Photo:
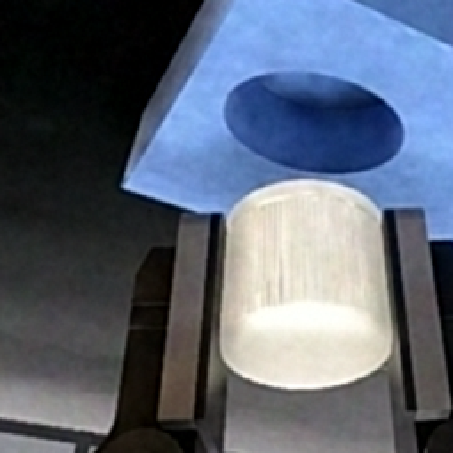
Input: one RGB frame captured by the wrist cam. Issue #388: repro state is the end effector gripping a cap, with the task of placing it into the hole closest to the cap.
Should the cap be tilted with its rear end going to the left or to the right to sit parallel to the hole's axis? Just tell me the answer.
left
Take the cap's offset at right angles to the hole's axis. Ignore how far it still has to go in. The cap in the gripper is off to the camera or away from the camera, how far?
Away from the camera, 14.5 mm.
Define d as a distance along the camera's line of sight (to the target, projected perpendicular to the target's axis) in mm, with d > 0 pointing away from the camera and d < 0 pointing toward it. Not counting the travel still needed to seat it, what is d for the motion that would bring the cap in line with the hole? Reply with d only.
-14.5
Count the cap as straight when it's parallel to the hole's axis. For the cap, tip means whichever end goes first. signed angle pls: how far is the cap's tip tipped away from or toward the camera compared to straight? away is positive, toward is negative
+12.5°
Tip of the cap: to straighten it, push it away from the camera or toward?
Toward
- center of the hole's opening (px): x=313, y=127
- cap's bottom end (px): x=305, y=230
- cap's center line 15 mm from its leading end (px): x=306, y=299
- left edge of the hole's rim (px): x=222, y=111
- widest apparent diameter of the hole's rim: 184 px
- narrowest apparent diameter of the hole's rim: 98 px
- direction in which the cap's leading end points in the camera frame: [-0.06, -0.78, 0.63]
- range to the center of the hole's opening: 13.8 cm
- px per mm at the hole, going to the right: 5.7
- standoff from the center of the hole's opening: 13.1 mm
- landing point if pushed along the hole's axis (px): x=315, y=169
